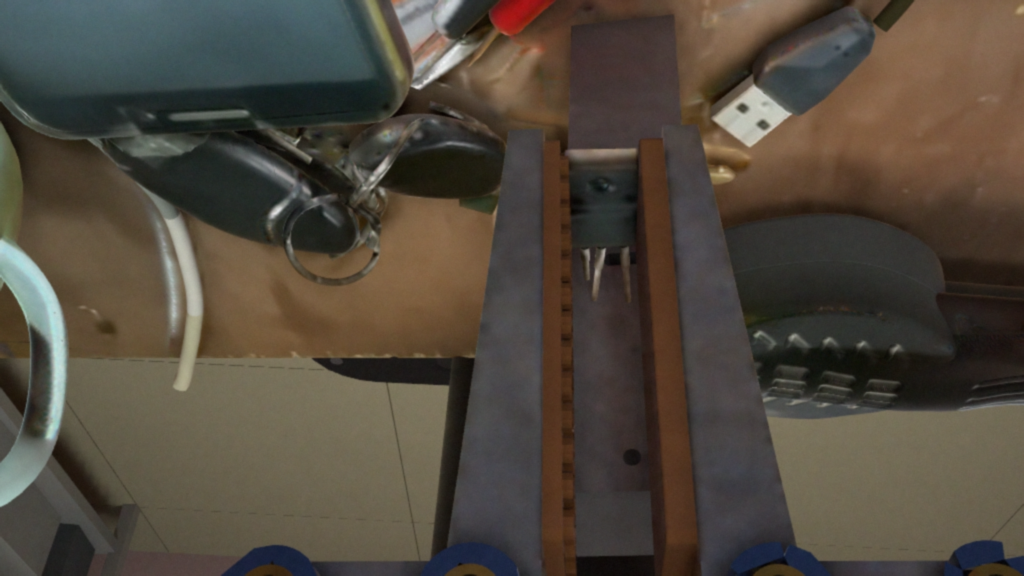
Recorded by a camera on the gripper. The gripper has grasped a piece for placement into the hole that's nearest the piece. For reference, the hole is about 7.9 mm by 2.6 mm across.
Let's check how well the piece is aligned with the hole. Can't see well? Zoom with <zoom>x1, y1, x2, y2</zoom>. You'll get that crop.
<zoom>410, 90, 720, 400</zoom>
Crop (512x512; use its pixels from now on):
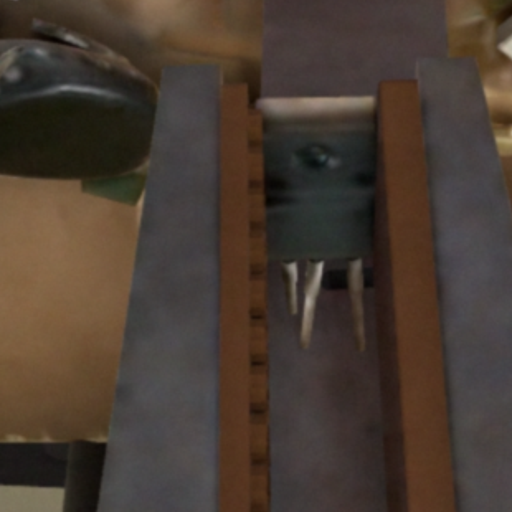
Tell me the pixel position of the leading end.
(332, 348)
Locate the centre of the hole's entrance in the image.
(360, 278)
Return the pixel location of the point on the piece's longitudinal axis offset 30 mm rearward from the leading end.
(305, 130)
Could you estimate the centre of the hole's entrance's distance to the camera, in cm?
16.3 cm
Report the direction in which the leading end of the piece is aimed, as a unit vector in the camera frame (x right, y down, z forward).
[0.15, 0.58, 0.80]
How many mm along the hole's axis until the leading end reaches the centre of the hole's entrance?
1.8 mm
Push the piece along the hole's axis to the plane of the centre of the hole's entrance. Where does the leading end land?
(334, 359)
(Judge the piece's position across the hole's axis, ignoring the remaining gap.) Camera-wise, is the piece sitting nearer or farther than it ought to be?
nearer
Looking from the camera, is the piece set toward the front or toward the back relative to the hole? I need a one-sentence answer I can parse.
It is set toward the front.
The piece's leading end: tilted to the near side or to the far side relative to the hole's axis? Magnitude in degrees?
Far side, 2.0°
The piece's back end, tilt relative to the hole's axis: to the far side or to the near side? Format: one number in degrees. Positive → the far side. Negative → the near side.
-2.0
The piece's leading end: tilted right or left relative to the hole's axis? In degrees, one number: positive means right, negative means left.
-1.4
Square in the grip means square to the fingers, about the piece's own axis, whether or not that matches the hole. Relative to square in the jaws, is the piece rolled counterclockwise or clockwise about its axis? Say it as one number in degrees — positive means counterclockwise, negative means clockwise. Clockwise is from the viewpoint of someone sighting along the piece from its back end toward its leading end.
-2.6
